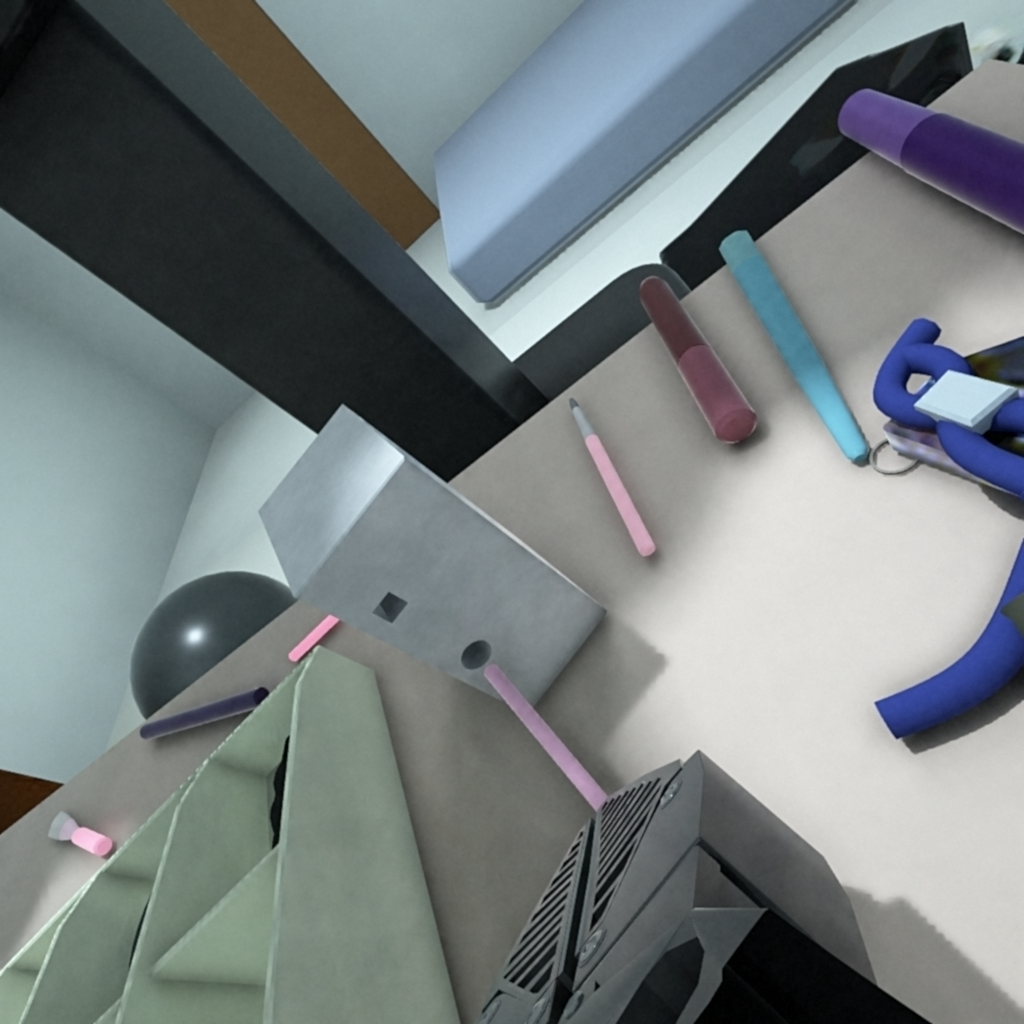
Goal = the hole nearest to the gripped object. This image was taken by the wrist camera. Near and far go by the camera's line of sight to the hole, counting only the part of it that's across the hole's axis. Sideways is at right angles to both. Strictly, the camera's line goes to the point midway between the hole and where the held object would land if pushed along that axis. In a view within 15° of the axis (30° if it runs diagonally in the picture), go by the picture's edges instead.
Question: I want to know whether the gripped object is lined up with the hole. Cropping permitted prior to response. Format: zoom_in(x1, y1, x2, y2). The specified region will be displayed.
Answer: zoom_in(430, 610, 580, 760)
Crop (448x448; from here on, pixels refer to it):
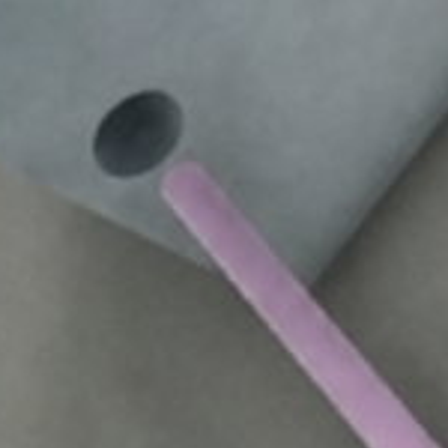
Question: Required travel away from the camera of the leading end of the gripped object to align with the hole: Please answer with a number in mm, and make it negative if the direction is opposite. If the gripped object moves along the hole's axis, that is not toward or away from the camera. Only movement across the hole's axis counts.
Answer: -0.7
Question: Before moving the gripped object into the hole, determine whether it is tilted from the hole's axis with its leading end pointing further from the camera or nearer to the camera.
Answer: nearer
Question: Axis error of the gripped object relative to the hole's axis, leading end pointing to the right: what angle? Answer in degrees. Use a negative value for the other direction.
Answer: -1
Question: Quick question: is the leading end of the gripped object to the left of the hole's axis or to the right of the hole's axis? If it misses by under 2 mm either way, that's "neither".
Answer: neither
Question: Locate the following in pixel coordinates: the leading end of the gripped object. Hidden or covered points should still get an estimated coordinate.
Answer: (175, 173)
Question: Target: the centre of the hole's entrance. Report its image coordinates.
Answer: (138, 134)
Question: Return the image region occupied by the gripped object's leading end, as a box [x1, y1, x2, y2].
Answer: [156, 156, 193, 190]
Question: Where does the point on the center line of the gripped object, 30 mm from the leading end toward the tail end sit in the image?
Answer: (371, 408)
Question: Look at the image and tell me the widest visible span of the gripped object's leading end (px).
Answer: 46 px
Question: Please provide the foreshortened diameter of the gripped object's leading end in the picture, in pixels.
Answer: 21 px
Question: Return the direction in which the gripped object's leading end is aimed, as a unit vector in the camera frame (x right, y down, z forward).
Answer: [-0.60, -0.54, 0.59]
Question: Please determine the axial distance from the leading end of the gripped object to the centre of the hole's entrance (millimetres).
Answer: 6.8 mm
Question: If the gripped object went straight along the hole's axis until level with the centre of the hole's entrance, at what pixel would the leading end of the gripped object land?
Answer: (145, 136)
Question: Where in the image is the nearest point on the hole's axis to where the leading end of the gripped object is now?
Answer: (168, 172)
